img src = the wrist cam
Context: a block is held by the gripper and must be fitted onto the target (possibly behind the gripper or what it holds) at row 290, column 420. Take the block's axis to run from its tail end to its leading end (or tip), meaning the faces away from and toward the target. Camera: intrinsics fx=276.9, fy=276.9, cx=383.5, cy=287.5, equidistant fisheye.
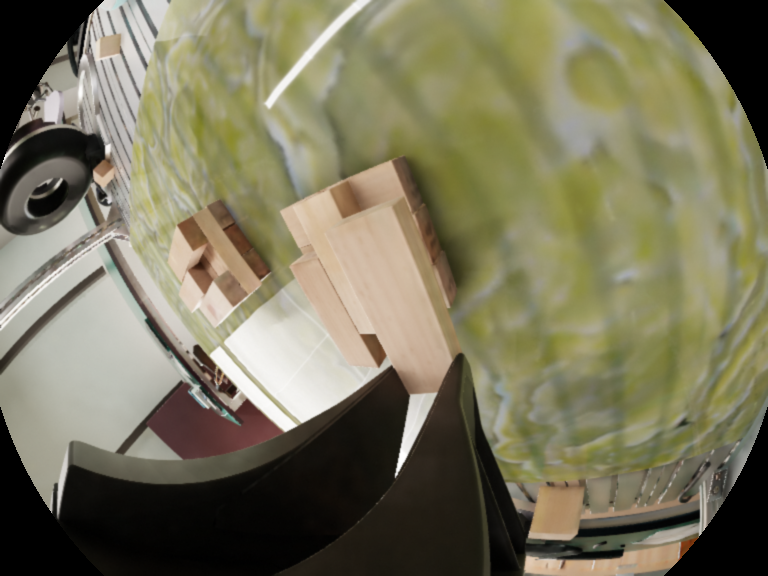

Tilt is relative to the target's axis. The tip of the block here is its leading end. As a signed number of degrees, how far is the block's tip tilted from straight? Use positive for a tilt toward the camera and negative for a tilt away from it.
-8°
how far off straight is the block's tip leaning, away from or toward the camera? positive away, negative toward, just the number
+8°
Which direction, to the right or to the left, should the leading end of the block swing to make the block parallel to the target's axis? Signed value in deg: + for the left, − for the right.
-6
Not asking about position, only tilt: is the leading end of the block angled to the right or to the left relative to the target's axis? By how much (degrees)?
6° left
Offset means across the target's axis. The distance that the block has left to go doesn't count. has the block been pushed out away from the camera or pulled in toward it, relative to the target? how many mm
pulled in toward the camera, 14.7 mm
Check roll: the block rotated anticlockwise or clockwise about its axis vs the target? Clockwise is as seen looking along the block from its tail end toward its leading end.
Anticlockwise
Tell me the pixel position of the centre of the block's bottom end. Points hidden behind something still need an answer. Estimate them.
(411, 299)
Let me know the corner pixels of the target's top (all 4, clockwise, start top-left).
(389, 271), (436, 264), (451, 308), (406, 311)
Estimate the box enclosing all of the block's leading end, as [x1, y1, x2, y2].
[343, 195, 466, 370]
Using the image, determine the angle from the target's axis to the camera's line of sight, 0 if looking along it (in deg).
40
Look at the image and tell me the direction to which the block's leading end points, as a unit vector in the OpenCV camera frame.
[0.29, -0.50, 0.82]
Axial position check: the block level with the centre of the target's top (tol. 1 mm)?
No
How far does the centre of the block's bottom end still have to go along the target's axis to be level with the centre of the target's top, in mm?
24.7 mm
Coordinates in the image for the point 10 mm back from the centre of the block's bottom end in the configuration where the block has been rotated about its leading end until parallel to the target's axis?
(401, 315)
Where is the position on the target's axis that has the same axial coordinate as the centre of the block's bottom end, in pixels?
(400, 323)
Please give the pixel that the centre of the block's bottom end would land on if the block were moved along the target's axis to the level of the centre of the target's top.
(431, 267)
